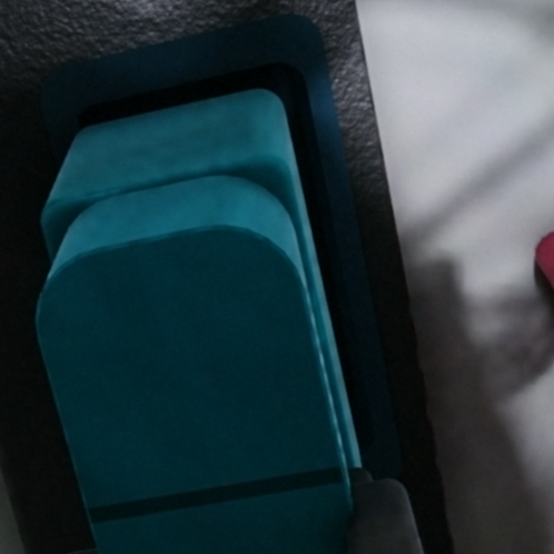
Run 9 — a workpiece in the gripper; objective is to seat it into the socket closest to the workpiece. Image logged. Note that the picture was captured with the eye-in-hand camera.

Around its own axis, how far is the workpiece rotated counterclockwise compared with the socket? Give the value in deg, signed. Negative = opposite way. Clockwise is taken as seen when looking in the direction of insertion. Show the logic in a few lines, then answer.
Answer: Across its leading end, its midline runs from (117, 323) to (322, 284)
Matched to the socket, that would run from (116, 322) to (323, 285)
So it's rolled about 1° counterclockwise
Final answer: 1
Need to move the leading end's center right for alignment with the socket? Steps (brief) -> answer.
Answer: Leading end at (218, 304), socket at (228, 288)
Gap along the axis ≈ 4.6 mm
Pushed straight in, it lands at (215, 293)
Its miss has a component of 13.7 px left
Scale that way ≈ 6.31 px/mm
Offset = 13.7 / 6.31 = 2.2 mm
Final answer: yes
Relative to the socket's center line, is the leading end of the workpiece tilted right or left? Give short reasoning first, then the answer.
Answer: Leading end at (218, 304)
50 mm back along its center line: (214, 465)
If it were straight, that would be at (256, 466)
The difference has a component of 40.6 px left
At about 8.7 px/mm, that's 40.6 / 8.7 = 4.7 mm
Its rear end leans asin(4.7 / 50) = 5° that way, so its leading end points right
Final answer: right
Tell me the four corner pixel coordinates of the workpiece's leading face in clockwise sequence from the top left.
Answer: (66, 130), (278, 82), (363, 469), (164, 502)
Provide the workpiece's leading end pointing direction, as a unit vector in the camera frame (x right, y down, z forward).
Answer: [0.11, -0.27, 0.96]
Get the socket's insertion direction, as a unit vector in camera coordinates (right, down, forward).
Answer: [0.01, -0.27, 0.96]
